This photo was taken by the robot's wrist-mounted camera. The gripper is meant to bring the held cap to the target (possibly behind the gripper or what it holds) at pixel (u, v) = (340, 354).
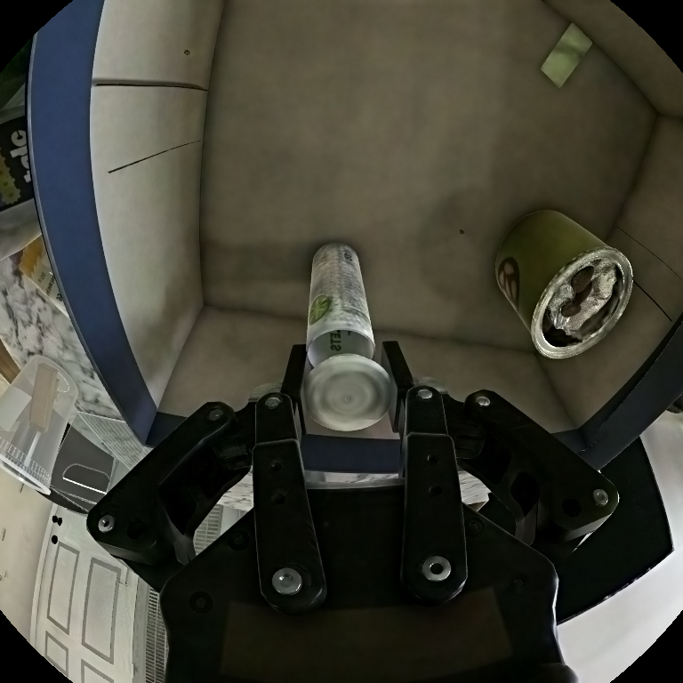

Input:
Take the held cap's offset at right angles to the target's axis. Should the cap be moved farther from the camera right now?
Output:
No
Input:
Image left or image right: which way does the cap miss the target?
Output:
Image right
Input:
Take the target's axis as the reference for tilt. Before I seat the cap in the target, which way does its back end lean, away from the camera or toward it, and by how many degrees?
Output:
Toward the camera, by 16 degrees.
